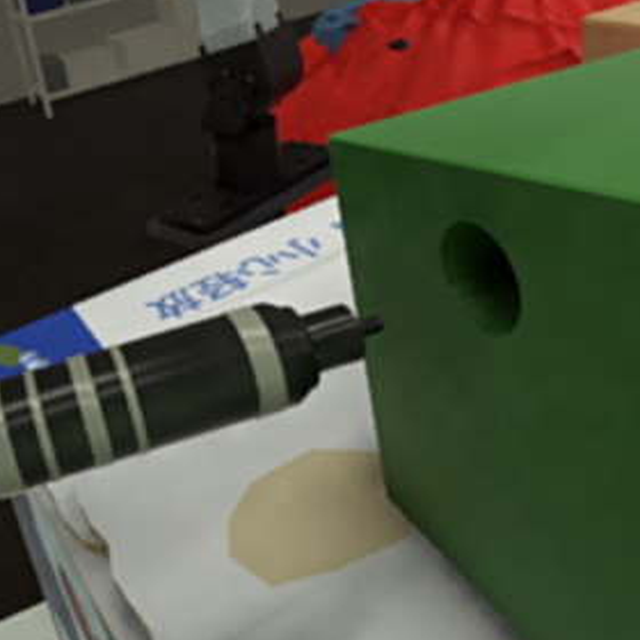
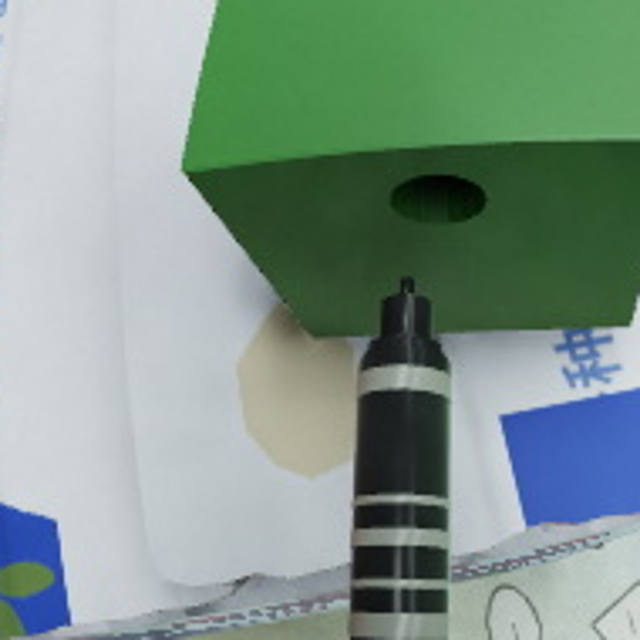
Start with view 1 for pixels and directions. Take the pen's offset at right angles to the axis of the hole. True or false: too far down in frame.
True
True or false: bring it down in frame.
False
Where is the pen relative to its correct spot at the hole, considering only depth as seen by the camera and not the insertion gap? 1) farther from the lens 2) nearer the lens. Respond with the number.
1
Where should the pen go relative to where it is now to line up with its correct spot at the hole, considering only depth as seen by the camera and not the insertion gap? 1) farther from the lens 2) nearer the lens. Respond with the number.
2
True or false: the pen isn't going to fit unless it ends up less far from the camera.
True
